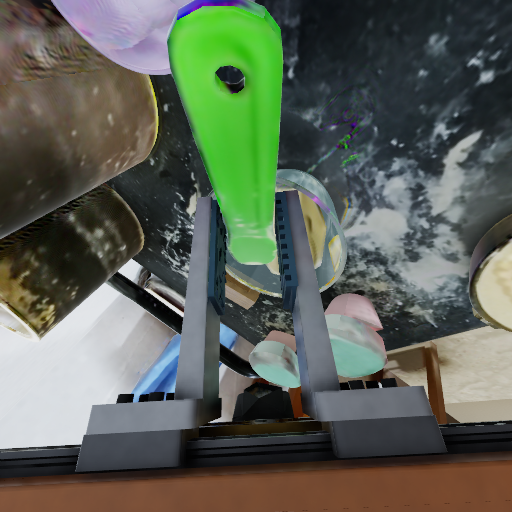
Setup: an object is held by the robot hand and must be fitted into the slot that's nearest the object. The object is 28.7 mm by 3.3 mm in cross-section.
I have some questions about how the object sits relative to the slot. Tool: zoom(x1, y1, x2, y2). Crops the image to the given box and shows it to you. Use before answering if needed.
zoom(190, 160, 350, 320)
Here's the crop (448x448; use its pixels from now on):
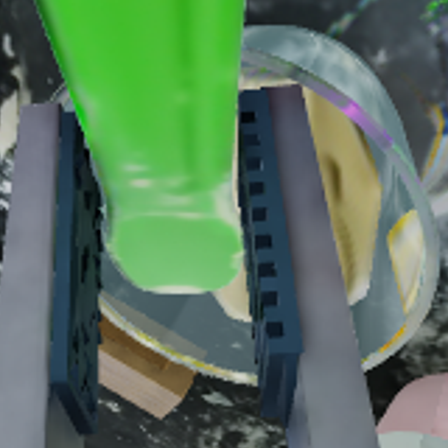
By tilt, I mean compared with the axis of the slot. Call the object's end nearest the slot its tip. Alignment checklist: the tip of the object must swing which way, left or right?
left
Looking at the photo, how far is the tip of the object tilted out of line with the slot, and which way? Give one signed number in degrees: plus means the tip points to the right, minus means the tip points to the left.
10°
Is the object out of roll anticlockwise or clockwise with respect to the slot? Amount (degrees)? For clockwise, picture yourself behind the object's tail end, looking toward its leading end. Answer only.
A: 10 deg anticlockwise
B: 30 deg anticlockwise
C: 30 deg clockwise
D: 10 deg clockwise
B
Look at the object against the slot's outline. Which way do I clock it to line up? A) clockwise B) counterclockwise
A
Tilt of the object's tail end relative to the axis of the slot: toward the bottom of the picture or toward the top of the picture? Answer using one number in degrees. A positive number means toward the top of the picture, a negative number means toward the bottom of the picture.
-2
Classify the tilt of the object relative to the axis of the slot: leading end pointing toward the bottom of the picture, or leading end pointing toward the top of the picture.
up
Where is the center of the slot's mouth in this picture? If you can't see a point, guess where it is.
[126, 334]
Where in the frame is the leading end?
[181, 288]
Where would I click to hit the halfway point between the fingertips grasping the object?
[166, 149]
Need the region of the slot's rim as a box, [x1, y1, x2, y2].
[74, 297, 177, 371]
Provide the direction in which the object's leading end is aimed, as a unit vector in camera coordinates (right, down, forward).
[0.03, 0.27, 0.96]
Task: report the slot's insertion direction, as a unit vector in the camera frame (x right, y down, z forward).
[-0.14, 0.30, 0.94]
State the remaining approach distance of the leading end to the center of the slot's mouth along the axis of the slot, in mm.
Hard to tell from nearly end-on: about 42 to 66 mm. A look from the side would help.
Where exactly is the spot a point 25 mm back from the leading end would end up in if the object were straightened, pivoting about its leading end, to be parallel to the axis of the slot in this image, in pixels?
[196, 257]
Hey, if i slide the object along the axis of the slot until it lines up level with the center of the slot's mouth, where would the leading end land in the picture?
[160, 331]
